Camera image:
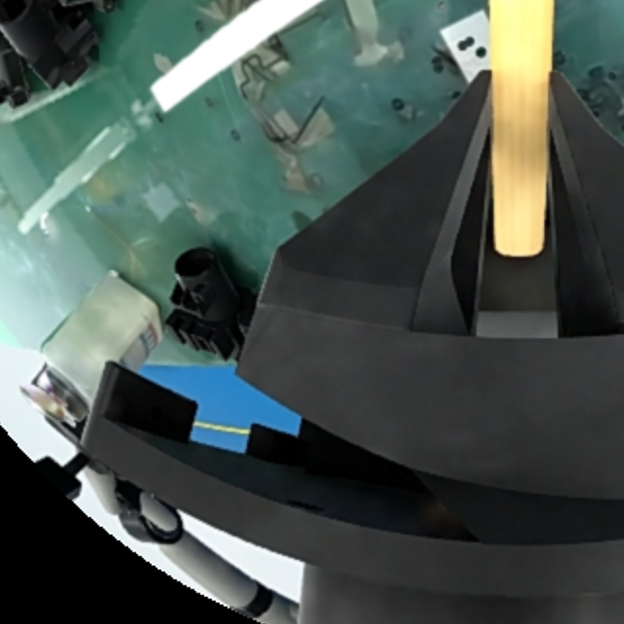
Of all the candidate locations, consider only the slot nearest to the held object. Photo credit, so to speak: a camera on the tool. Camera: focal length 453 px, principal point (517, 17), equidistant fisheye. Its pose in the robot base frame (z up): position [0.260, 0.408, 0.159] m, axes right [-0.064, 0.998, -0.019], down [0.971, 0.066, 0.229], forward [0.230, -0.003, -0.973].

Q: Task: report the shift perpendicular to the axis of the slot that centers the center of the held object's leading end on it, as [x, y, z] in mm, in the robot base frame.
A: [-0.7, 0.0, -2.1]

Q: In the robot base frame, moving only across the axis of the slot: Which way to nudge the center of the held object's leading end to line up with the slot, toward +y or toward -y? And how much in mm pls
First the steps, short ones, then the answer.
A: Move to the right ≈ 0.1 mm, along [-0.09, 1.00, -0.03]
Move away from the viewer ≈ 2.2 mm, along [-0.31, -0.06, -0.95]
y: 0.1 × 1.0 + 2.2 × -0.06 = 0.0 mm
Answer: 0.0 mm

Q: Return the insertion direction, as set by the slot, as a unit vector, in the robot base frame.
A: [0.95, 0.07, -0.32]

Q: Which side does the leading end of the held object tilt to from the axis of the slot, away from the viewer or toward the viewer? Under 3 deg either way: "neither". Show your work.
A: Leading end at (518, 250)
50 mm back along its center line: (520, 113)
If it were straight, that would be at (516, 148)
The difference has a component of 40.5 px away from the viewer
At about 2.87 px/mm, that's 40.5 / 2.87 = 14.1 mm
Its rear end leans asin(14.1 / 50) = 16° that way, so its leading end points toward the viewer
Answer: Toward

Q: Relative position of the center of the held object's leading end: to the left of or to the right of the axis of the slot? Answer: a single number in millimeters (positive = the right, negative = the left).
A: -0.1

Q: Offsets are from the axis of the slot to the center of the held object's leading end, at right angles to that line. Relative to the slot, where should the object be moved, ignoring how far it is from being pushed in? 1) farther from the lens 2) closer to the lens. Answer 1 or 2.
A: 1

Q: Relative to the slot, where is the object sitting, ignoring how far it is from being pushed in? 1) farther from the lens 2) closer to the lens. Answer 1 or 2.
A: 2

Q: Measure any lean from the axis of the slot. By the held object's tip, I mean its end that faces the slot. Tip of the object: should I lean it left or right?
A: Right.

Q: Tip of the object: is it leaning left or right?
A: Left.

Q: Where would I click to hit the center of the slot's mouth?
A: (519, 248)

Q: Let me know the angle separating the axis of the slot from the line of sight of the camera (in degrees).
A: 29

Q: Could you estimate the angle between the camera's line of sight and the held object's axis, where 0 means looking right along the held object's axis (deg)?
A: 45

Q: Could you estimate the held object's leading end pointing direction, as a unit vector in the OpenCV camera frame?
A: [-0.01, 0.96, 0.26]

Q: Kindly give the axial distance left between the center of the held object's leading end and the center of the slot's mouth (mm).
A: 2.6

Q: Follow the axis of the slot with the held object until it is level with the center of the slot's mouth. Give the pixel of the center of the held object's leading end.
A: (519, 254)
